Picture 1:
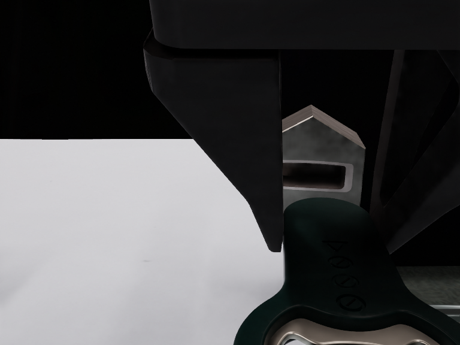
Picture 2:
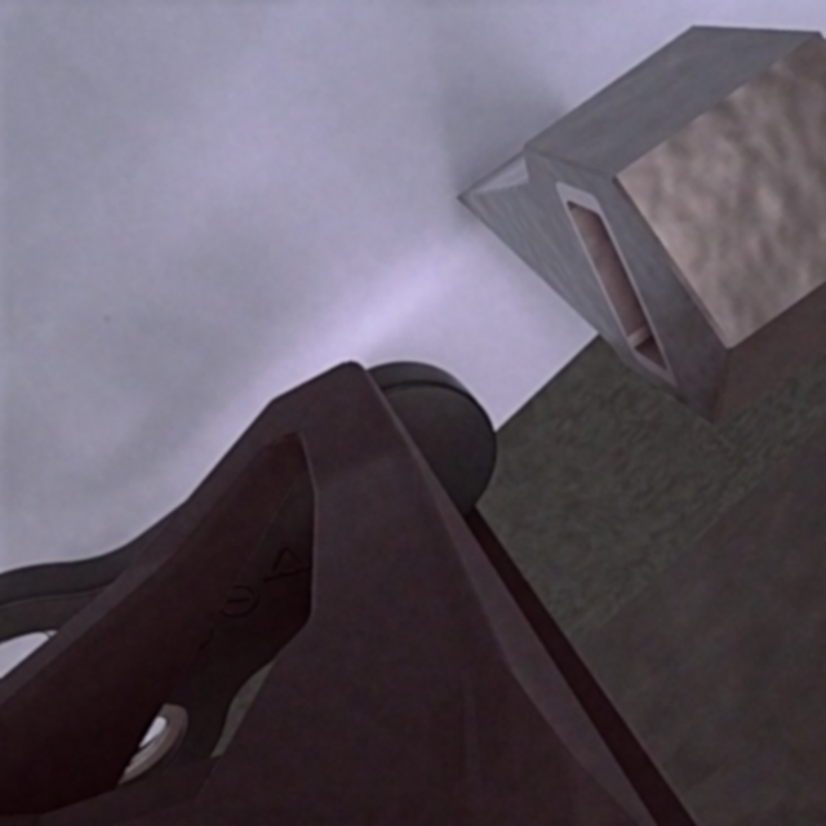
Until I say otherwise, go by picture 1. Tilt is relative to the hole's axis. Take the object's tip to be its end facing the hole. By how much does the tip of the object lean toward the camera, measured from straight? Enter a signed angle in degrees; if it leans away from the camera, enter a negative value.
2.3°
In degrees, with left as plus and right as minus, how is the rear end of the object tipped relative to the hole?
-1.9°
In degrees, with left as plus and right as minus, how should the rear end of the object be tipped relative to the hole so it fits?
+1.9°
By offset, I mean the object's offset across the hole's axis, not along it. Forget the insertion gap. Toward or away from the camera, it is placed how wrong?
Too far away from the camera
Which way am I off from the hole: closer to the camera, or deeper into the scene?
Deeper into the scene.
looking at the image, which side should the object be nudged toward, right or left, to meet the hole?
left
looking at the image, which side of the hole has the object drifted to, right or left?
right
